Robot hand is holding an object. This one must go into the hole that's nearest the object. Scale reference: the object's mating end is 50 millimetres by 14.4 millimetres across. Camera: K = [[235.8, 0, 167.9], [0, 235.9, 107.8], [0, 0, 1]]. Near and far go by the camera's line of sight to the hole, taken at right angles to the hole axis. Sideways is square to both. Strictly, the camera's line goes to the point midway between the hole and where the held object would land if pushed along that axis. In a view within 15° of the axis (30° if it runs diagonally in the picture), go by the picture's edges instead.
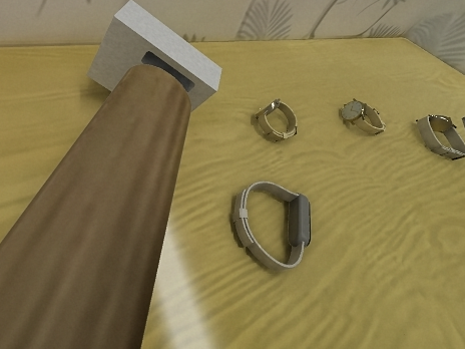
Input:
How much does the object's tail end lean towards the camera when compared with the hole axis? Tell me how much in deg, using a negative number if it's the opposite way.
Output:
9

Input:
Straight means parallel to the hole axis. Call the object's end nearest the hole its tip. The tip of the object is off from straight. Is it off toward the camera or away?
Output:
away

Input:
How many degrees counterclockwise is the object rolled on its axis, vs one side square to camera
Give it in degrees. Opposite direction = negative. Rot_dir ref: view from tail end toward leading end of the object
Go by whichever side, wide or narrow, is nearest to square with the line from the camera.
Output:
-12

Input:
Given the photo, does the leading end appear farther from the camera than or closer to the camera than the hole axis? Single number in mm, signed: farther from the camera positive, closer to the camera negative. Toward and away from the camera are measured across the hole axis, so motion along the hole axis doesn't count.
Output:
-15.0

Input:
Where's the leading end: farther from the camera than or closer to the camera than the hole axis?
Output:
Closer

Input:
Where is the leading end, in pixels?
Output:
(164, 78)

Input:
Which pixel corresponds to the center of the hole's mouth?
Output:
(168, 73)

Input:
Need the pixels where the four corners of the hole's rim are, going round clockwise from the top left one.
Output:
(148, 49), (196, 84), (186, 93), (140, 61)

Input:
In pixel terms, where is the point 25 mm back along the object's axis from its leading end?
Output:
(156, 97)

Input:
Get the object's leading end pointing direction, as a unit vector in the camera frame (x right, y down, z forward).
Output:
[0.20, -0.58, 0.79]

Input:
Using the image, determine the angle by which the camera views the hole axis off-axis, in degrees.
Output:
39

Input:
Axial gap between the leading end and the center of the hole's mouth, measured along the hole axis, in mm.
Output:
26.5 mm

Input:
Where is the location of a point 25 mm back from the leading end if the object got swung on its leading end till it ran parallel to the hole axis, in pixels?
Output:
(154, 100)
